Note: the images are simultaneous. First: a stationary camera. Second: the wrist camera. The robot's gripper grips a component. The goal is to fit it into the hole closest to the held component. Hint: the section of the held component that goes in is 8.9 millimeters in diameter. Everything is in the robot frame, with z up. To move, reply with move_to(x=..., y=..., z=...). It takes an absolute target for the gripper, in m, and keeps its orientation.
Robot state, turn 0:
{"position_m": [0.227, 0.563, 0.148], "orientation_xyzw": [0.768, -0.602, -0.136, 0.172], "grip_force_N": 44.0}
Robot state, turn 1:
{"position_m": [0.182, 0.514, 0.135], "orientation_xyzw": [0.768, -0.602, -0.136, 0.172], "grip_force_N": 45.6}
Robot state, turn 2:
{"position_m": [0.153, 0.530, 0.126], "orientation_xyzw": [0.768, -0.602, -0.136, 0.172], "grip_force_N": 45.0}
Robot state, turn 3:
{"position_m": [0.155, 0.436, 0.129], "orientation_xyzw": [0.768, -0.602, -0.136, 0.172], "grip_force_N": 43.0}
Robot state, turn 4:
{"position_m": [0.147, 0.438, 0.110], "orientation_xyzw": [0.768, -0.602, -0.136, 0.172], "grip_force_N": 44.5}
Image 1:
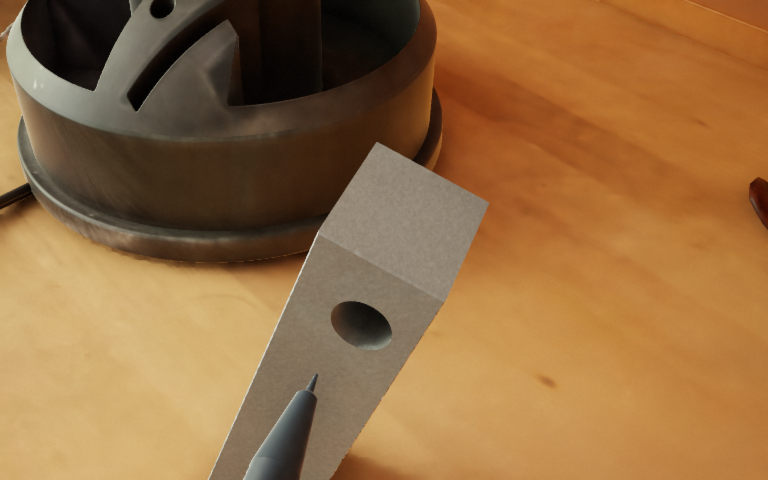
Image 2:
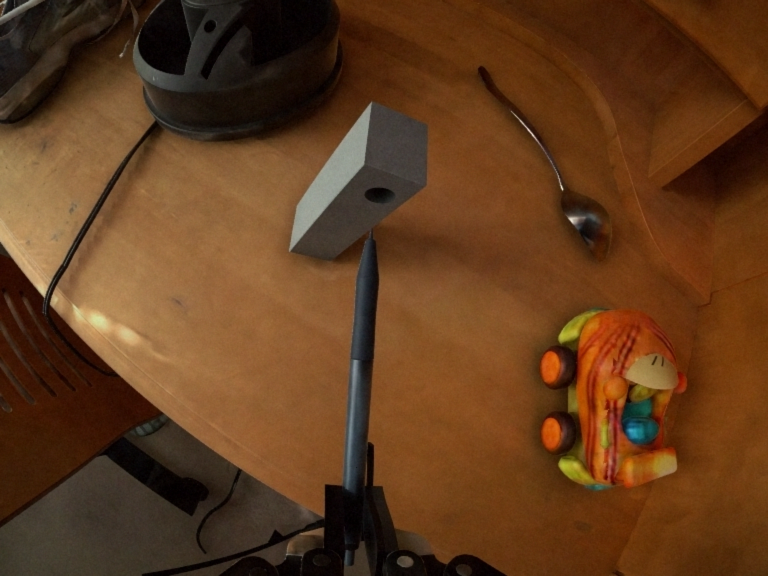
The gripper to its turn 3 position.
move_to(x=0.155, y=0.436, z=0.129)

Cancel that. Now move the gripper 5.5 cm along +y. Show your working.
Now at [0.147, 0.438, 0.110]
Move by [0.000, 0.055, 0.000]
x: 0.147 + 0.000 = 0.147
y: 0.438 + 0.055 = 0.493
z: 0.110 + 0.000 = 0.110
Final answer: move_to(x=0.147, y=0.493, z=0.110)
